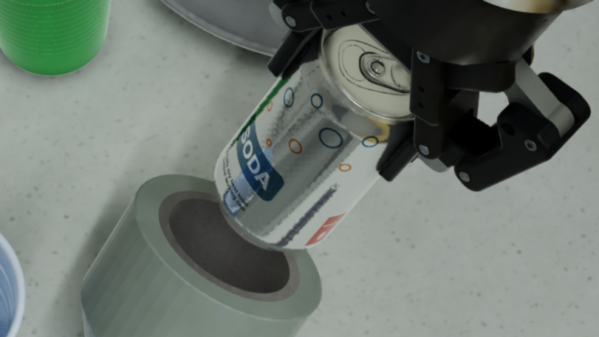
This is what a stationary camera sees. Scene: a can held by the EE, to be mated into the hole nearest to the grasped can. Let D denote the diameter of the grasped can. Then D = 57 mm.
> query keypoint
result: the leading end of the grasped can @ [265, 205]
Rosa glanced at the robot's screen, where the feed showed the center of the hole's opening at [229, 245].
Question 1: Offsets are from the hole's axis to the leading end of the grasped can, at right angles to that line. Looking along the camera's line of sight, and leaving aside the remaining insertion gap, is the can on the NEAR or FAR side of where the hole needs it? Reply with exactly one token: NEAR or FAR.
NEAR

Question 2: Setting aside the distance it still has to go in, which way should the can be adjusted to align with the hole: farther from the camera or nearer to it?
Farther

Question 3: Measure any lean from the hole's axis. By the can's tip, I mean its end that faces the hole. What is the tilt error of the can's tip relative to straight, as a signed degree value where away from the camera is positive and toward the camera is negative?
+19°

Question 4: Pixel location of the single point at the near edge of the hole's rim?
[210, 274]

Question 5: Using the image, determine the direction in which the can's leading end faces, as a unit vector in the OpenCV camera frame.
[-0.42, 0.52, 0.74]

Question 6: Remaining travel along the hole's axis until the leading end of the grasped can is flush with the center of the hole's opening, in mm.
30 mm

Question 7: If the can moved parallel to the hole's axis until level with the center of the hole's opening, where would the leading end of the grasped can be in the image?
[231, 257]

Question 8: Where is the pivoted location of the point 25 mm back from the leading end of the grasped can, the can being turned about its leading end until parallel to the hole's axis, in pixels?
[294, 161]
